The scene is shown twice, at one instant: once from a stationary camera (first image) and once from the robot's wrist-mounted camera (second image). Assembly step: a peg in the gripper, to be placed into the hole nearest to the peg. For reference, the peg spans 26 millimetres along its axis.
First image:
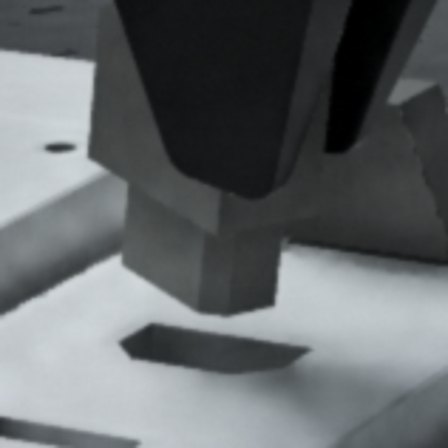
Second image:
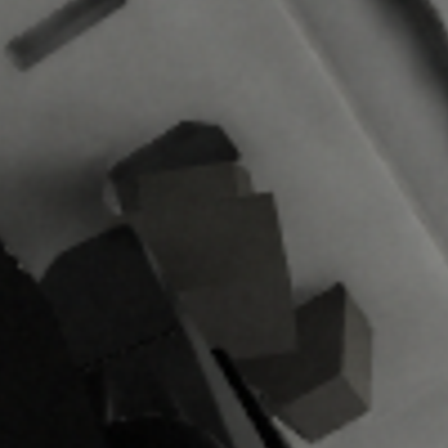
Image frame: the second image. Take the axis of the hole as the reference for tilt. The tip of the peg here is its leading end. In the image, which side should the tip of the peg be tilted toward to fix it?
Left
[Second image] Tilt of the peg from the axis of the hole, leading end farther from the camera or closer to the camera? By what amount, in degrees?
1° closer
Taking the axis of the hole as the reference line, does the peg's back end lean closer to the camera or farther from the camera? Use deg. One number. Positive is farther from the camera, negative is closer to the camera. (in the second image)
1
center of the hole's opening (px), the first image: [207, 350]
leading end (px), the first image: [191, 281]
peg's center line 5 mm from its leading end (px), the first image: [196, 234]
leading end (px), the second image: [188, 192]
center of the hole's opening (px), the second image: [165, 169]
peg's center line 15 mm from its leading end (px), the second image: [198, 266]
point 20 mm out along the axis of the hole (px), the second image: [199, 255]
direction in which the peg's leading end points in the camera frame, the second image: [-0.04, -0.65, 0.76]
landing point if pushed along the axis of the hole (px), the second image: [177, 164]
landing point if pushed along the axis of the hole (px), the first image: [194, 346]
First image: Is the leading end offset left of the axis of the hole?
yes
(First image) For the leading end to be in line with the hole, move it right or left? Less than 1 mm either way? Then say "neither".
right
